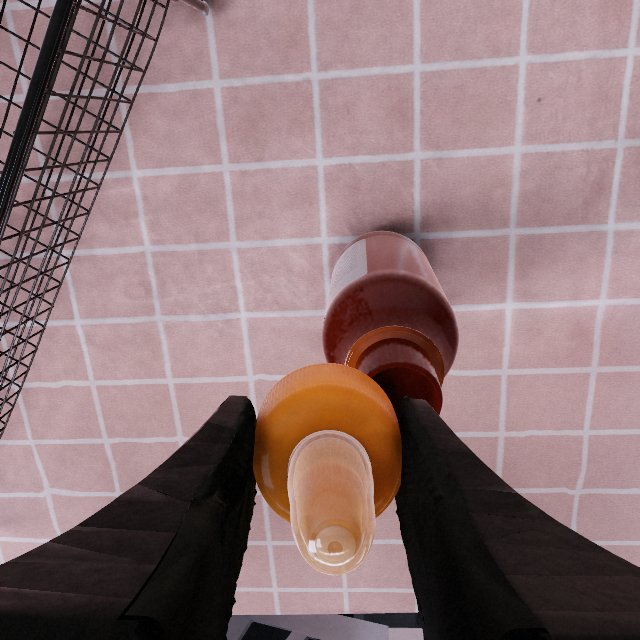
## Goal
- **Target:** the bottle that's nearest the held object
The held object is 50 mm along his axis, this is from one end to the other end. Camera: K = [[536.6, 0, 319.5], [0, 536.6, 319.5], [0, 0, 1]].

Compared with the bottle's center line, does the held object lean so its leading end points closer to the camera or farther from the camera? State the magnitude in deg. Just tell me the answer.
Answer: 13° farther
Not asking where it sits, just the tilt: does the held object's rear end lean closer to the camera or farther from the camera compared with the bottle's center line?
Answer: closer
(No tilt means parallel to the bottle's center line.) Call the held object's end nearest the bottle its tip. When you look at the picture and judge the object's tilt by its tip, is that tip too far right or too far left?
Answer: The tip is too far left.
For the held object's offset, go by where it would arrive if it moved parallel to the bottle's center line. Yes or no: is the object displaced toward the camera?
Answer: Yes
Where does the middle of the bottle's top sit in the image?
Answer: [398, 401]
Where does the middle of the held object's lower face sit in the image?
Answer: [326, 431]
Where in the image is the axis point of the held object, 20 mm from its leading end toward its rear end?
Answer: [327, 465]
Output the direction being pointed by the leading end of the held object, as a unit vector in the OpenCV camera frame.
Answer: [0.01, -0.11, 0.99]
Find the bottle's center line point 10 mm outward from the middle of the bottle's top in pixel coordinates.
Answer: [401, 420]
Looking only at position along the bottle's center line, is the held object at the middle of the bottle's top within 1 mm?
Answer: no
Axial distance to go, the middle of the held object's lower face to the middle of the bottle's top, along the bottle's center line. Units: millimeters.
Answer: 29.6 mm
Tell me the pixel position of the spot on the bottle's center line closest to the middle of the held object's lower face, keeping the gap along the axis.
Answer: [407, 463]
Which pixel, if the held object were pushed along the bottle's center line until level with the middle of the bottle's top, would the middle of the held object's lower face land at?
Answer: [332, 375]
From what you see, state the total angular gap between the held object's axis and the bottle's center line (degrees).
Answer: 14
